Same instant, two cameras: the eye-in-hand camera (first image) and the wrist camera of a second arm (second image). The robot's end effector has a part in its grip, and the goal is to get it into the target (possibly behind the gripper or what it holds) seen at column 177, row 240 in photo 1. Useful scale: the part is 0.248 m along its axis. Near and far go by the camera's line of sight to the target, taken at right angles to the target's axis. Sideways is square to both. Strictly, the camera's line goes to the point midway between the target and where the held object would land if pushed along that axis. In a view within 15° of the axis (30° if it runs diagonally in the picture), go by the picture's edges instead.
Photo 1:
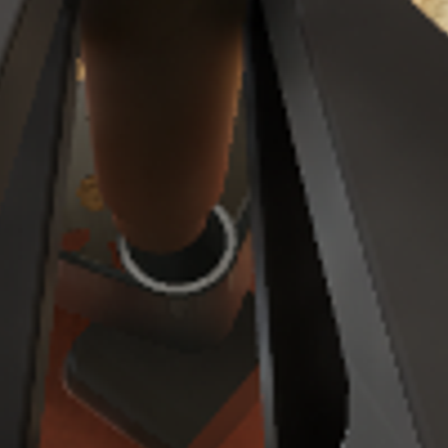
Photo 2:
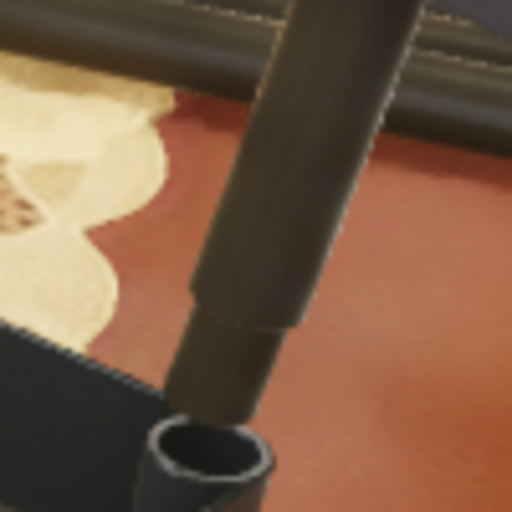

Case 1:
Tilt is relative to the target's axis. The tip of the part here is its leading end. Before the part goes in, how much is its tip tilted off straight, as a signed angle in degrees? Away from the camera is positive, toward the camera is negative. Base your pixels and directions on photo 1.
+6°

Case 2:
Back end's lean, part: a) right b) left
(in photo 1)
a

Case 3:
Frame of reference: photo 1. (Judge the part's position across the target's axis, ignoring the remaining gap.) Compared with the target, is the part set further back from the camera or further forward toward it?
Further back

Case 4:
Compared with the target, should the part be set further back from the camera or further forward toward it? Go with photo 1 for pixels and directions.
Further forward

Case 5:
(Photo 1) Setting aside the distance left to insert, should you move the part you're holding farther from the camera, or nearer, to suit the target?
Nearer

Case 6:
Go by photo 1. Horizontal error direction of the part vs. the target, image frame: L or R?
L

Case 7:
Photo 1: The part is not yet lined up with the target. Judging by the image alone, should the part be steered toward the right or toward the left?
Toward the right
